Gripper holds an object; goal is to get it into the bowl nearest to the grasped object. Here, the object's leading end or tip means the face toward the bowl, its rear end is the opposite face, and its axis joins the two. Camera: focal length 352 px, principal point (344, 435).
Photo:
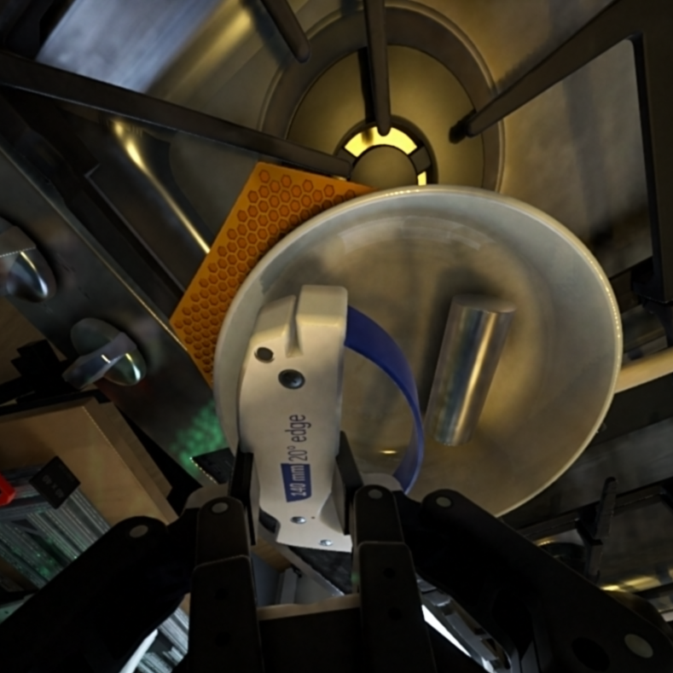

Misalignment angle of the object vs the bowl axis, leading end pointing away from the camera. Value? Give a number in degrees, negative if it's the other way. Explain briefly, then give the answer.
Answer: If it were straight, the object would be seen about 39° from end-on
It's seen about 53° from end-on
Its rear end leans 53 - 39 = 14° further from the camera, so its leading end points nearer to the camera
Answer: -14
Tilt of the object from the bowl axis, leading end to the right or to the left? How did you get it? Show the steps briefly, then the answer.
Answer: Leading end at (333, 447)
10 mm back along its center line: (331, 467)
If it were straight, that would be at (331, 463)
The difference has a component of 1.0 px to the left
At about 2.49 px/mm, that's 1.0 / 2.49 = 0.4 mm
Its rear end leans asin(0.4 / 10) = 2° that way, so its leading end points to the right
Answer: right
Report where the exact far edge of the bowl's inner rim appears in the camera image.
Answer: (409, 536)
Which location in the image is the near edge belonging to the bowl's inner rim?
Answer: (405, 193)
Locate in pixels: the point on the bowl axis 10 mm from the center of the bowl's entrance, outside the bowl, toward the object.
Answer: (411, 431)
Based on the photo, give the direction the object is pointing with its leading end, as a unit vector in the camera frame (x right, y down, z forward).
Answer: [0.03, -0.78, 0.63]
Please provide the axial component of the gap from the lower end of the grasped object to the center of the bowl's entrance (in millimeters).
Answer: 20.5 mm
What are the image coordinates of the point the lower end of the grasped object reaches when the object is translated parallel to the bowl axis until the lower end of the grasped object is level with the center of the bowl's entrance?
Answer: (334, 420)
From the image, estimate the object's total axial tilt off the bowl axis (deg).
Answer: 14 degrees
